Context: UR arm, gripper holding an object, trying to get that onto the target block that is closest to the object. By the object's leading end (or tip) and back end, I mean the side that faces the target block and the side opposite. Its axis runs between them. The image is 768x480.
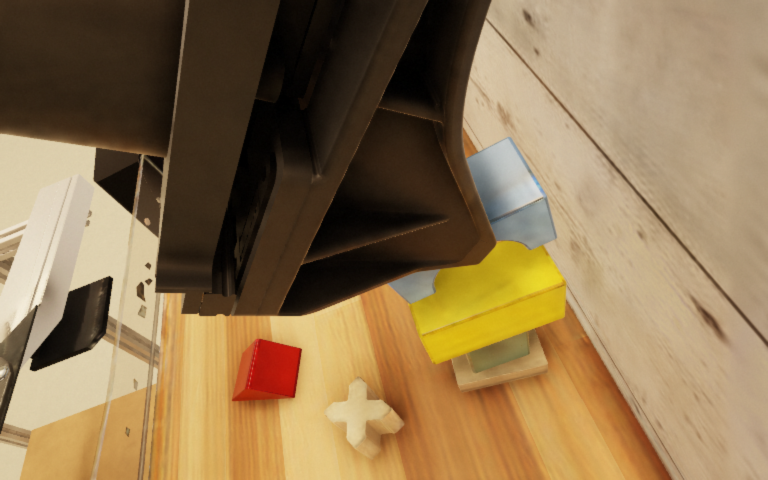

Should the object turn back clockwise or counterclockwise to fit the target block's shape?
counterclockwise

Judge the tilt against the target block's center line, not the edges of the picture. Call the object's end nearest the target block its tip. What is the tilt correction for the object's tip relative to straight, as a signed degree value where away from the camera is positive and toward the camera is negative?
-5.2°

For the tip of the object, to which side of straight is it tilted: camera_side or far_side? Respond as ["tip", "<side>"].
["tip", "far_side"]

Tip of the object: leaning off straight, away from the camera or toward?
Away

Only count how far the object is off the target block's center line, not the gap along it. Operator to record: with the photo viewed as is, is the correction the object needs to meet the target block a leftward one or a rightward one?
Rightward

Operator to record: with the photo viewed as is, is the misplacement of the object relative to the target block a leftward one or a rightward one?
Leftward

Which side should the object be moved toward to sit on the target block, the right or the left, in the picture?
right

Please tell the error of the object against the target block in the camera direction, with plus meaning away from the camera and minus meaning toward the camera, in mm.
+10.1 mm

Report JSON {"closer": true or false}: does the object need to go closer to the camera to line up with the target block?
{"closer": true}

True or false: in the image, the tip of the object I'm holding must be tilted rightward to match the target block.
False
